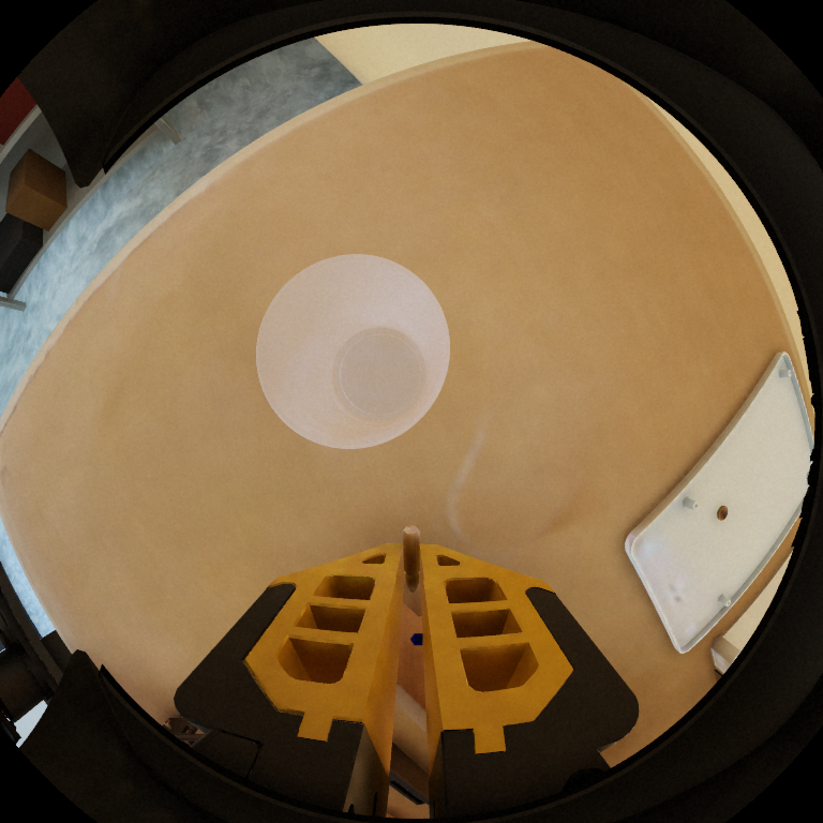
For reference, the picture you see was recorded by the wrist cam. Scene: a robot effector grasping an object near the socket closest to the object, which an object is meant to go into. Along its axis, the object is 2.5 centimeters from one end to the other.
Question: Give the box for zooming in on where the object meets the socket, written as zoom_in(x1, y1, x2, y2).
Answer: zoom_in(310, 490, 490, 670)
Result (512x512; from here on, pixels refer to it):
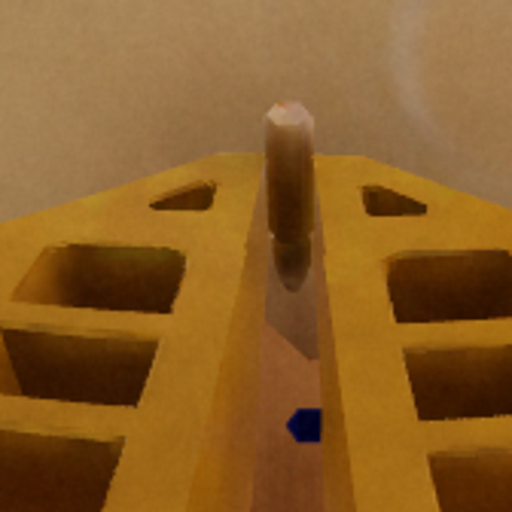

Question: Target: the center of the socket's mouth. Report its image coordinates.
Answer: (310, 425)

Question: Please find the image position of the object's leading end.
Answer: (293, 286)

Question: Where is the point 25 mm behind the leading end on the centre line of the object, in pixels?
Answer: (287, 114)

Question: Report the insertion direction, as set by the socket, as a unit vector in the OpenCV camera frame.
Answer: [0.00, 0.92, 0.38]

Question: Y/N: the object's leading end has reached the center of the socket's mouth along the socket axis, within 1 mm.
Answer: No

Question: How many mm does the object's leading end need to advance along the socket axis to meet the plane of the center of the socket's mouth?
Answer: 24.0 mm

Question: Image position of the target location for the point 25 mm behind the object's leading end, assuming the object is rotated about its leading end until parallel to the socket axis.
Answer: (293, 111)

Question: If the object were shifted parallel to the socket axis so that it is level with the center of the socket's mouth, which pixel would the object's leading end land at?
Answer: (292, 405)

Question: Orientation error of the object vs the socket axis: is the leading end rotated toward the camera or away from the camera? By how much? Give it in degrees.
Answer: Away, 1°

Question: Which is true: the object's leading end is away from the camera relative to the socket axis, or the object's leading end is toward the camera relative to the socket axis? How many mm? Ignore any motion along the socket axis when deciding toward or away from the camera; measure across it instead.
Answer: Away, 3.0 mm

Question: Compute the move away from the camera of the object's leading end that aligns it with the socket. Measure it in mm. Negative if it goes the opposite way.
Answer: -3.0
